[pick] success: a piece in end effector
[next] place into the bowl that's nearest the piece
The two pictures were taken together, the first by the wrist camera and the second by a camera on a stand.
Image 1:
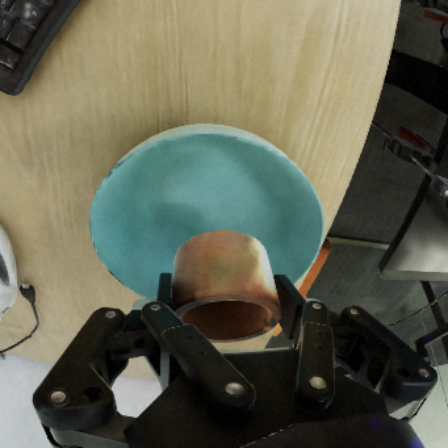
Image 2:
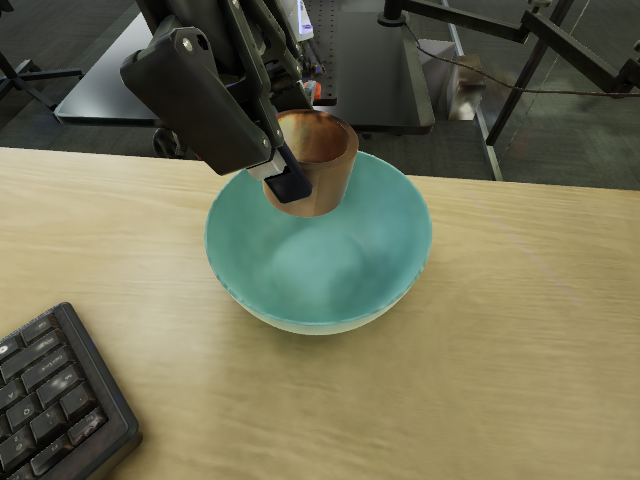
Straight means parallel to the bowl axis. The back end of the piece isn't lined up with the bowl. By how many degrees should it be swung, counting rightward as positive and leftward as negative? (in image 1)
-2.0°

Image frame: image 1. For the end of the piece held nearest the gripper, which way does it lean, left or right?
right

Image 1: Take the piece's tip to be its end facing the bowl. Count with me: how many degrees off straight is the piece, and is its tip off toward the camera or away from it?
5.8 degrees, toward the camera.

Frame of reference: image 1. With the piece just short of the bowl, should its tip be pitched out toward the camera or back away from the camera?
Back away from the camera

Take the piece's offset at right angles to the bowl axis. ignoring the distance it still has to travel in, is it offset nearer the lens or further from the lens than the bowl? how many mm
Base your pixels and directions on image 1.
nearer the lens, 10.5 mm

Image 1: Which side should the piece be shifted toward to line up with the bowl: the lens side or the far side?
the far side

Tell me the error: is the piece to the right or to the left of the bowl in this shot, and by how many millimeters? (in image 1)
To the right, 9.2 millimeters
